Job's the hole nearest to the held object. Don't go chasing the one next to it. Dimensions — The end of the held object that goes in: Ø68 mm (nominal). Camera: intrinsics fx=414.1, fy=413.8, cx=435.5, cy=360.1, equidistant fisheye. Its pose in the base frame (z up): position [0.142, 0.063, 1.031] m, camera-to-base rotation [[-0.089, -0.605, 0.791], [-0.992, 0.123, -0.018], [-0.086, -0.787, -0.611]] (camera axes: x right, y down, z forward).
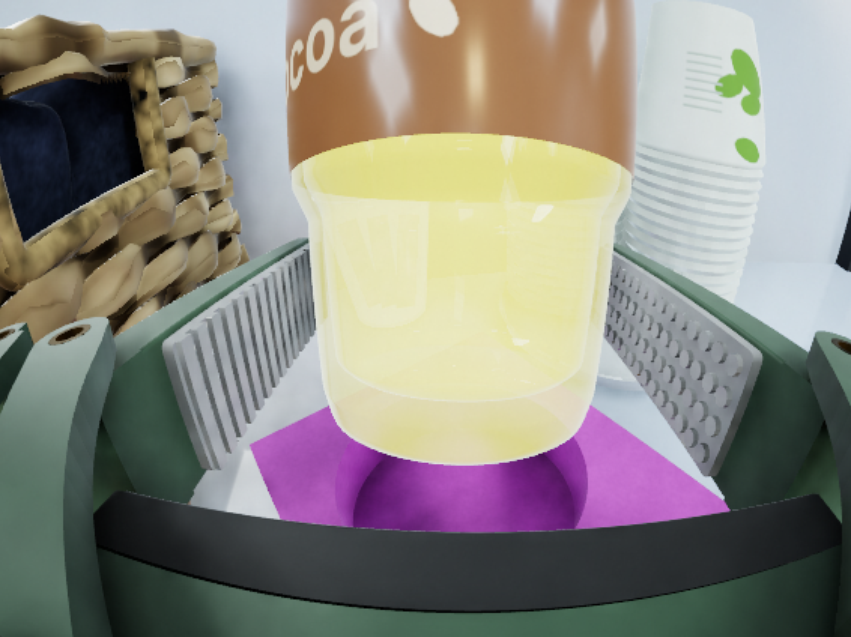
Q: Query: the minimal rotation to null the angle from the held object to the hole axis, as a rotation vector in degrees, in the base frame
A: [-7, -23, 0]

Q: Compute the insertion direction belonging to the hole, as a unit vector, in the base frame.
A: [0.00, 0.00, -1.00]

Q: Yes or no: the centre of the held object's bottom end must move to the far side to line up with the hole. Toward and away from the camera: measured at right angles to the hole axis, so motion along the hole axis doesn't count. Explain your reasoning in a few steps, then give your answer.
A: Leading end at (457, 413), hole at (460, 470)
Gap along the axis ≈ 13.9 mm
Pushed straight in, it lands at (460, 448)
Its miss has a component of 22.0 px to the far side
Scale that way ≈ 2.82 px/mm
Offset = 22.0 / 2.82 = 7.8 mm
Answer: no

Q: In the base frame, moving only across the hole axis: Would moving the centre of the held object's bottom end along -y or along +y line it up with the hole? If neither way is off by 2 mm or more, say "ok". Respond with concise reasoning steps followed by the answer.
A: Move right ≈ -0.4 mm, along [-0.07, -1.00, 0.00]
Move to the far side ≈ -7.8 mm, along [1.00, -0.07, 0.00]
y: -0.4 × -1.0 + -7.8 × -0.07 = 0.9 mm
Answer: ok

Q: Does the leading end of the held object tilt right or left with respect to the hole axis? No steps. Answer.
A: left

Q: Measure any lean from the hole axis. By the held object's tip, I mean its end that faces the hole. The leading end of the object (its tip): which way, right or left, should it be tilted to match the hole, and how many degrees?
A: Right, 5°

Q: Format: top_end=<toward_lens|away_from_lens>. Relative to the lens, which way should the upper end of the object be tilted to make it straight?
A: top_end=toward_lens

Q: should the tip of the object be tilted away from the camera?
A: yes

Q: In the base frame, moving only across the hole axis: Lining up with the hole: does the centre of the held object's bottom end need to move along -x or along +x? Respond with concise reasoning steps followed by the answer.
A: Move right ≈ -0.4 mm, along [-0.07, -1.00, 0.00]
Move to the far side ≈ -7.8 mm, along [1.00, -0.07, 0.00]
x: -0.4 × -0.07 + -7.8 × 1.0 = -7.8 mm
Answer: -x
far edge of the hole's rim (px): (454, 386)
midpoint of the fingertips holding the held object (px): (459, 271)
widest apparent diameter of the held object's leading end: 236 px
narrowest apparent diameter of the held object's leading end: 92 px
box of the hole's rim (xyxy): [334, 385, 587, 590]
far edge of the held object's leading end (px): (451, 379)
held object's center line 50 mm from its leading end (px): (461, 213)
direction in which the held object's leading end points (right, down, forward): [-0.01, 0.97, 0.25]
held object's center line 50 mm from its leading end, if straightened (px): (442, 225)
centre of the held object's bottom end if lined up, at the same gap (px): (457, 436)
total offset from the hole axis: 7.8 mm
